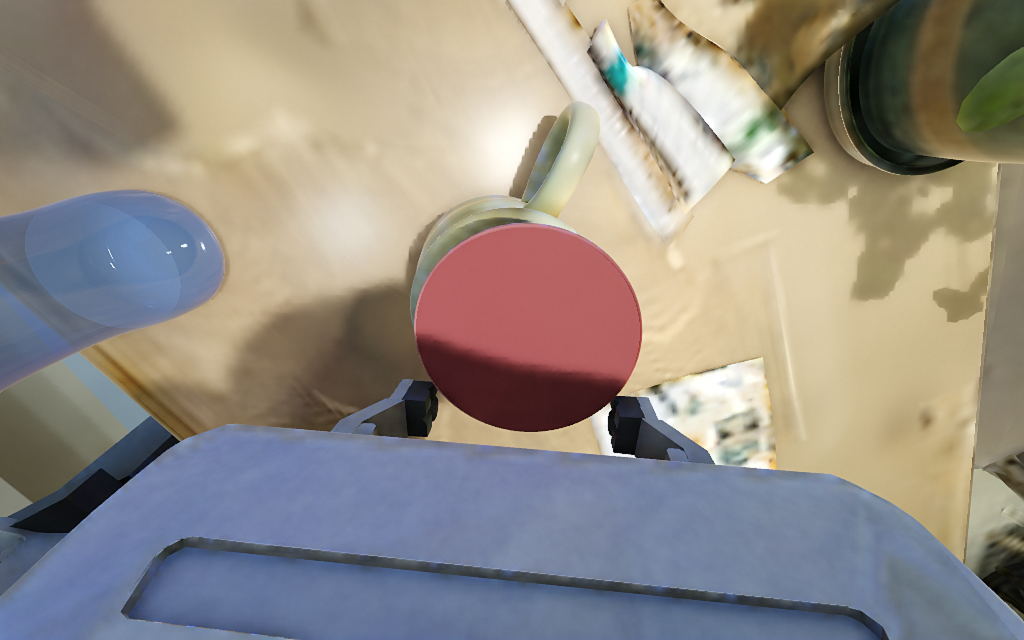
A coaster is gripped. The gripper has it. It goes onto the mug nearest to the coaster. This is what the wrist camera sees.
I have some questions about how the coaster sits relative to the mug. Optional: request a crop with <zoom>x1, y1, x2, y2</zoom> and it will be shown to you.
<zoom>290, 80, 640, 430</zoom>
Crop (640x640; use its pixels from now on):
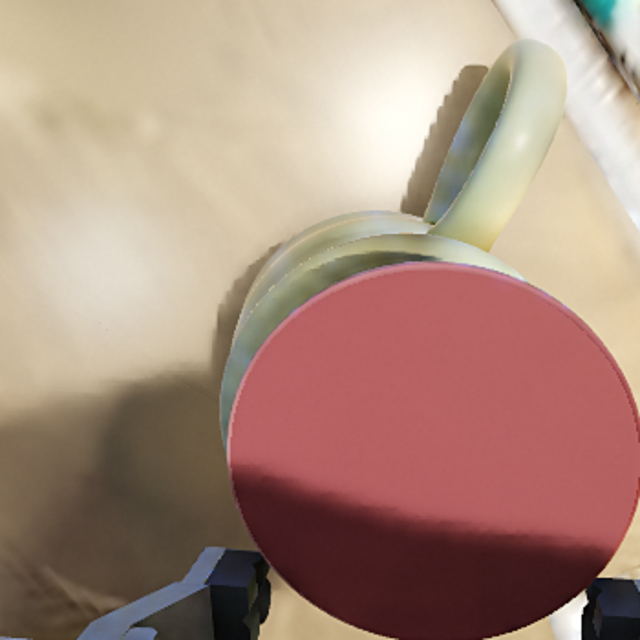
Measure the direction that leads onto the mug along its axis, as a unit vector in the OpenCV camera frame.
[-0.13, -0.38, 0.92]
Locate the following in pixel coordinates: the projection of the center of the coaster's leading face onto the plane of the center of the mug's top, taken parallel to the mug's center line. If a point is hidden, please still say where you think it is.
(409, 413)
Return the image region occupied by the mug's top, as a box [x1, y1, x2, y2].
[229, 248, 574, 574]
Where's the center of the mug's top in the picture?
(406, 428)
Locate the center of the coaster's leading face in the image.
(431, 469)
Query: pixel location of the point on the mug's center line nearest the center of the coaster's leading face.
(427, 486)
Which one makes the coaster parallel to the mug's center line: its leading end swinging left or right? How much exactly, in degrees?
left, 12°
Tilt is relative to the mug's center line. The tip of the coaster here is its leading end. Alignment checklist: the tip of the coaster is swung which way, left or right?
right
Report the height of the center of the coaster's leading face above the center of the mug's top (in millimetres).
35.6 mm
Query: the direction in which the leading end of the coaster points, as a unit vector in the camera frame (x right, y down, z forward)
[0.08, -0.38, 0.92]
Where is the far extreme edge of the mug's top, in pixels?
(458, 564)
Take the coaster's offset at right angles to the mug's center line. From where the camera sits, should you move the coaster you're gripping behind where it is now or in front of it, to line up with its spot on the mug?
Behind
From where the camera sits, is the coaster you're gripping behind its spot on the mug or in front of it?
In front
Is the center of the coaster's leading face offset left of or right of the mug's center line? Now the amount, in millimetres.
right, 2.0 mm
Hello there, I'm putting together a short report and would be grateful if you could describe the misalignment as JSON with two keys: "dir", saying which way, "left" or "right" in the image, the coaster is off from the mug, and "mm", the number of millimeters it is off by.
{"dir": "right", "mm": 2.0}
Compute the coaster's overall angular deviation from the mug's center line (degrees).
12°
